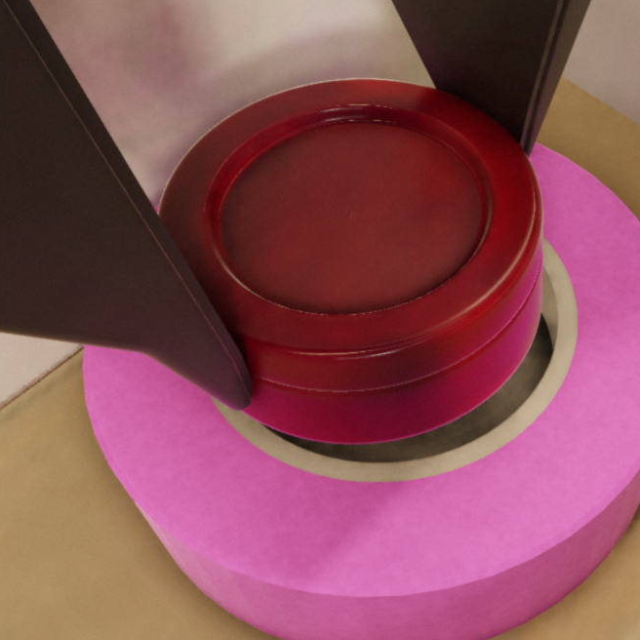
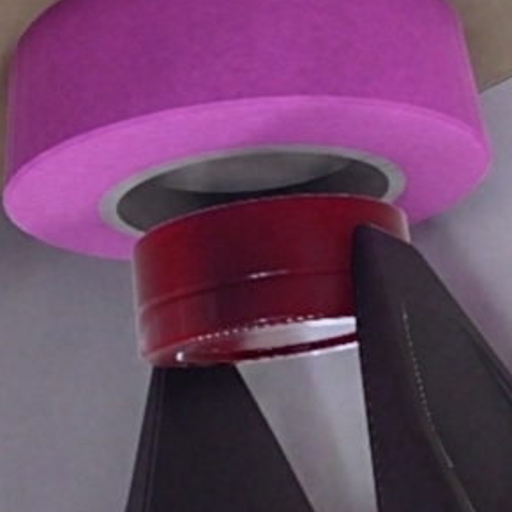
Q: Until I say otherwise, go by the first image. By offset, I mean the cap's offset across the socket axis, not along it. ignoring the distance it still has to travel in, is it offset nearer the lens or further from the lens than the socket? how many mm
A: nearer the lens, 2.0 mm

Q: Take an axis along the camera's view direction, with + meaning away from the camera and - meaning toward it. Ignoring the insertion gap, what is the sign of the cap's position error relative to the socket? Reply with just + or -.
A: -

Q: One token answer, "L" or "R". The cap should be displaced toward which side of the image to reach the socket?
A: R

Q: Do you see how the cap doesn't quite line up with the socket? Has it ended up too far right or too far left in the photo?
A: It's ended up too far left.

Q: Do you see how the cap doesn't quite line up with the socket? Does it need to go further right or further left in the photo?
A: It needs to go further right.
